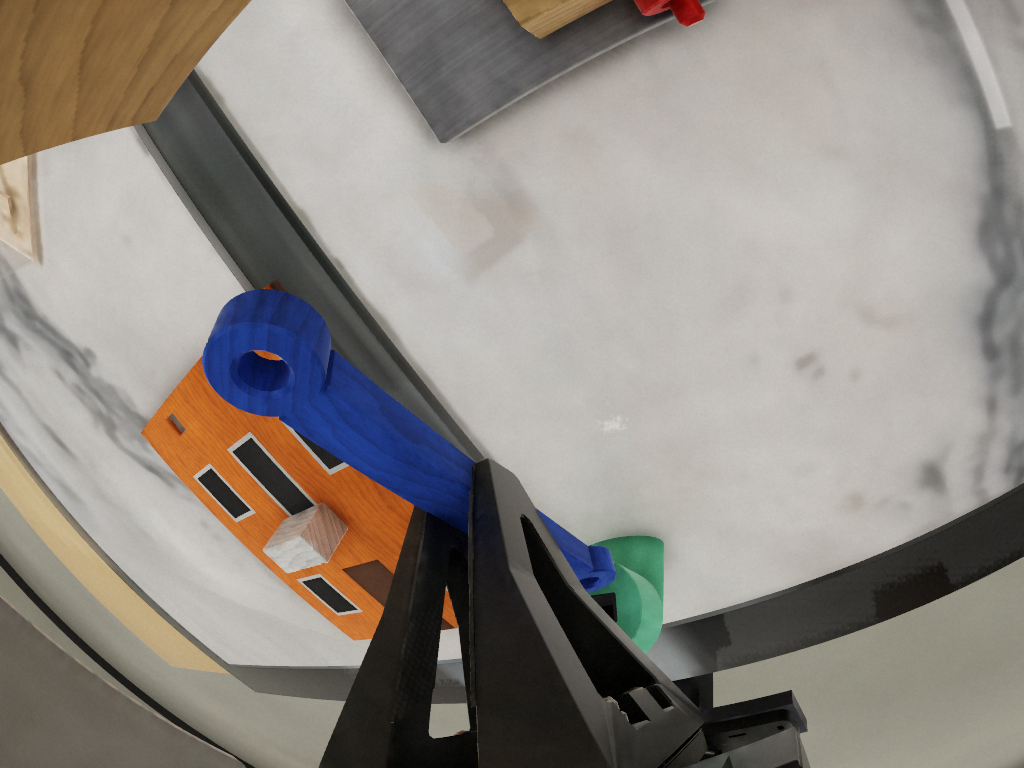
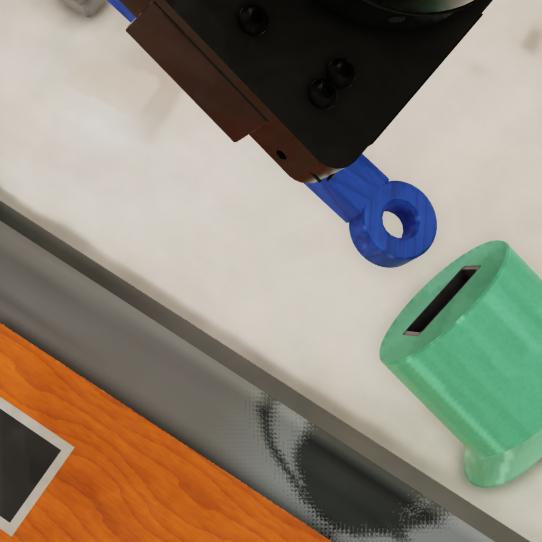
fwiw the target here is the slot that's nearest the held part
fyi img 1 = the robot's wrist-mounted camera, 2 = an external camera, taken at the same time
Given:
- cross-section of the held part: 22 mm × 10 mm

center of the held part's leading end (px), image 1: (595, 578)
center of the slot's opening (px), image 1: (585, 611)
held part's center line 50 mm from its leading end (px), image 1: (529, 538)
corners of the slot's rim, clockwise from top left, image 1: (558, 601), (611, 594), (613, 621), (559, 627)
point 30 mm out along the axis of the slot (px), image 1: (552, 603)
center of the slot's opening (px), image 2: (441, 300)
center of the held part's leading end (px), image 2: (422, 251)
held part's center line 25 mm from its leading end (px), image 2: (355, 189)
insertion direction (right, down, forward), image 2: [0.69, 0.70, 0.17]
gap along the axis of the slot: 10 mm
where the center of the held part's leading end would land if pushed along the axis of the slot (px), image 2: (446, 277)
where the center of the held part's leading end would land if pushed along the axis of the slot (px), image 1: (603, 581)
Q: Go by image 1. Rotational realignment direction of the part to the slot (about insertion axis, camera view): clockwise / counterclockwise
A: clockwise
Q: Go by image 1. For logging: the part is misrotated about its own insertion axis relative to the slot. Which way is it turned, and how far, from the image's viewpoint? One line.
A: counterclockwise 12 degrees
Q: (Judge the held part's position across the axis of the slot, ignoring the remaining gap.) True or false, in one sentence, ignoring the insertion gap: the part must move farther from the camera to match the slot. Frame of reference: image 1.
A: True, it must move farther from the camera.
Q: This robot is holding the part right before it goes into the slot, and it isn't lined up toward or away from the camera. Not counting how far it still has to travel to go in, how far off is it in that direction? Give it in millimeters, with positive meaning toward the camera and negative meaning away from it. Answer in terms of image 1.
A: +3 mm
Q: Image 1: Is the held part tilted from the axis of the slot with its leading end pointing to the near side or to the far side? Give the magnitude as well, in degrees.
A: near side, 4°
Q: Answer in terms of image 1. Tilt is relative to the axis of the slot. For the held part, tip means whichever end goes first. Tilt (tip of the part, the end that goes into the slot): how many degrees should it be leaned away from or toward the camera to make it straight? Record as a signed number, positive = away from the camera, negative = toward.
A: 4°
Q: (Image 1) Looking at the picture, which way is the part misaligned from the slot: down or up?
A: Up
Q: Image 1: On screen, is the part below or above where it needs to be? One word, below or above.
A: above
